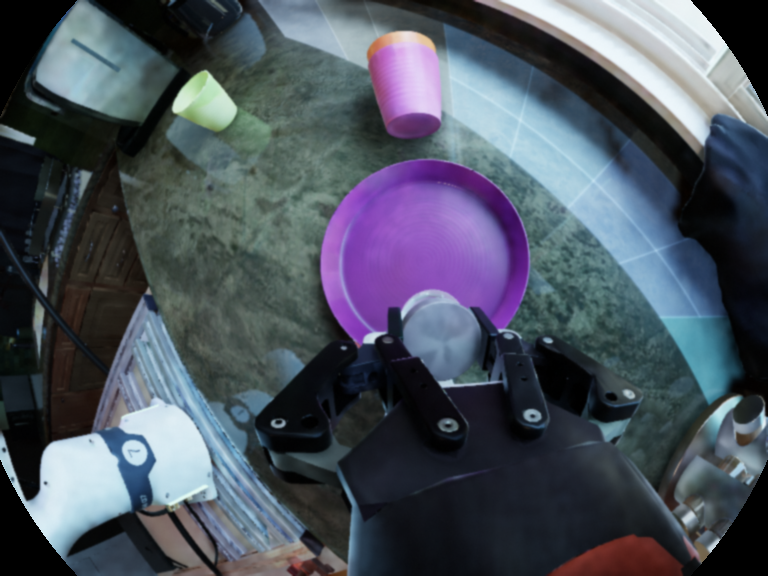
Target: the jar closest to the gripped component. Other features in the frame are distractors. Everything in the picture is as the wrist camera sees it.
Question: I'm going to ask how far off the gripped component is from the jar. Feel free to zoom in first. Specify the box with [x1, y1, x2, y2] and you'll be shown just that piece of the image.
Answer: [320, 270, 490, 440]
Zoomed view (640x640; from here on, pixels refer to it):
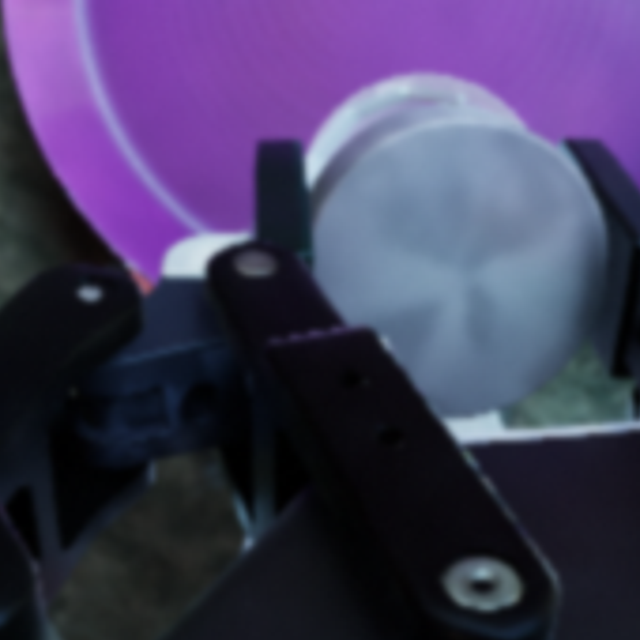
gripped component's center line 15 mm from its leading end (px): (459,275)
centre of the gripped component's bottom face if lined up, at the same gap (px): (409,206)
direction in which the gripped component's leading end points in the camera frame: [0.00, -0.09, 1.00]
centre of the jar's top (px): (414,204)
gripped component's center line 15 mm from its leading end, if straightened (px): (433,256)
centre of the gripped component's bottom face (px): (440,247)
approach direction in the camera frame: [0.25, 0.09, 0.97]
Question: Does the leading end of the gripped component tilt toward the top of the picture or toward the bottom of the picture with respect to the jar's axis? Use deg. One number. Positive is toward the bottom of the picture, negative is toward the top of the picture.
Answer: -10
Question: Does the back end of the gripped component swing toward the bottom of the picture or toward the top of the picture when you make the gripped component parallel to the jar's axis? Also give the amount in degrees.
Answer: up, 10 degrees
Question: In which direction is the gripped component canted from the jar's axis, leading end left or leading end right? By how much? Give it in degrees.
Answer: left, 14 degrees
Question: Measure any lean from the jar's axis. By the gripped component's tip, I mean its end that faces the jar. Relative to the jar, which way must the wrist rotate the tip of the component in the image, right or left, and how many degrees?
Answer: Right, 14 degrees
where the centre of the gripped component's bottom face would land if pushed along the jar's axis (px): (443,244)
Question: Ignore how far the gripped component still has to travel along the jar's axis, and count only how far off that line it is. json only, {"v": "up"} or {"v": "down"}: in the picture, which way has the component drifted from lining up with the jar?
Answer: {"v": "down"}
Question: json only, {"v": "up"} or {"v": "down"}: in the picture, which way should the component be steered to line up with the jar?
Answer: {"v": "up"}
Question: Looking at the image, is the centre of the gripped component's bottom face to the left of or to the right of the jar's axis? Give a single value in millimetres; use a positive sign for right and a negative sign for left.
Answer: 5
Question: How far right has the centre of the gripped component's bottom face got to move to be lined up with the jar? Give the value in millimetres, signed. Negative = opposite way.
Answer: -5
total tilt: 17 degrees
